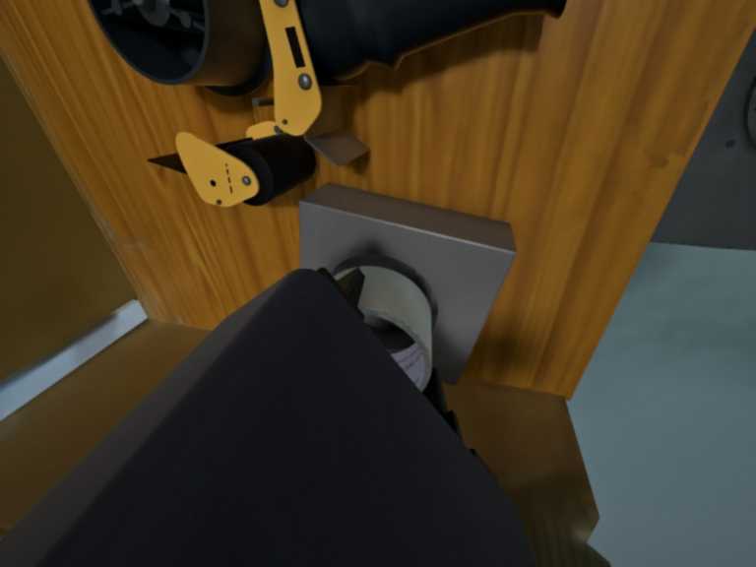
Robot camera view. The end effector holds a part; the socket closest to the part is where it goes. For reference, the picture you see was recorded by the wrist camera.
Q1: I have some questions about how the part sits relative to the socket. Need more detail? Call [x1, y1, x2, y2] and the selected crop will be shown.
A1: [240, 210, 460, 430]
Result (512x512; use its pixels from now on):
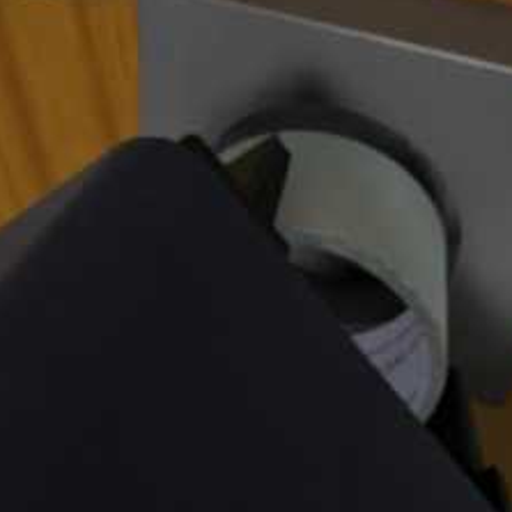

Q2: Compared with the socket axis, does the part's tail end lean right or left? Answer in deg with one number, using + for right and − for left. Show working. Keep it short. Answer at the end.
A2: Leading end at (310, 248)
10 mm back along its center line: (305, 267)
If it were straight, that would be at (301, 268)
The difference has a component of 3.2 px right
At about 3.29 px/mm, that's 3.2 / 3.29 = 1.0 mm
Its tail end leans asin(1.0 / 10) = 6° that way, so its leading end points left
=> 6

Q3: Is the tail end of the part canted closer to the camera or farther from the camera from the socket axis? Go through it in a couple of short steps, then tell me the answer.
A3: If it were straight, the part would be seen about 42° from end-on
It's seen about 38° from end-on
Its tail end leans 42 - 38 = 4° closer to the camera, so its leading end points farther from the camera
=> closer

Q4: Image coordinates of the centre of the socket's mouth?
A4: (323, 224)

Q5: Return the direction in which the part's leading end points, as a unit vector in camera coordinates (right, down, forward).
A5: [0.15, -0.50, 0.85]

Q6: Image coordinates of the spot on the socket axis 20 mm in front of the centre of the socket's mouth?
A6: (306, 263)

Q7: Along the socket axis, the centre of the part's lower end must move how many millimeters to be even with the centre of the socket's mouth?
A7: 11.9 mm

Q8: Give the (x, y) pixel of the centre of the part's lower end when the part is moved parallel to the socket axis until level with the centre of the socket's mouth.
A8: (320, 225)

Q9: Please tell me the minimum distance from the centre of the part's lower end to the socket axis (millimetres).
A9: 1.1 mm
